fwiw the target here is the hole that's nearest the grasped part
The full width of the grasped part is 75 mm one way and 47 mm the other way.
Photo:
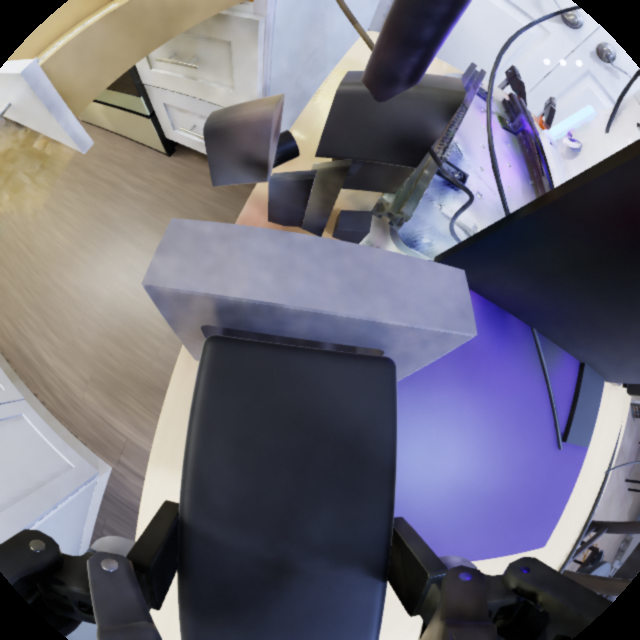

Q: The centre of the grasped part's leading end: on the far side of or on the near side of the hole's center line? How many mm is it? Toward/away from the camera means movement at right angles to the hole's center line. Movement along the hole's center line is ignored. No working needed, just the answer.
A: near side, 6 mm
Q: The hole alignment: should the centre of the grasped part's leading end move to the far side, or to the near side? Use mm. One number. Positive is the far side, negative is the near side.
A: 6
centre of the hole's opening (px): [289, 357]
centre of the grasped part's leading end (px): [297, 361]
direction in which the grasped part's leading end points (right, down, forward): [0.06, -0.89, 0.44]
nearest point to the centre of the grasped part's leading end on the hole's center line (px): [288, 364]
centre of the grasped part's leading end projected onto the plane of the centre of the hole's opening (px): [298, 353]
